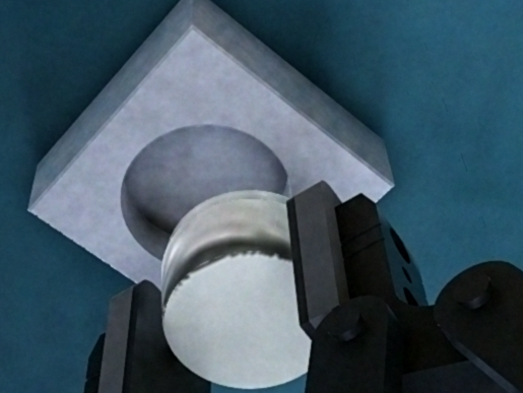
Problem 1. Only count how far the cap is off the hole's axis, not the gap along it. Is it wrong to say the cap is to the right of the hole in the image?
No
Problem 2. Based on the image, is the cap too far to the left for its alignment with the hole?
No
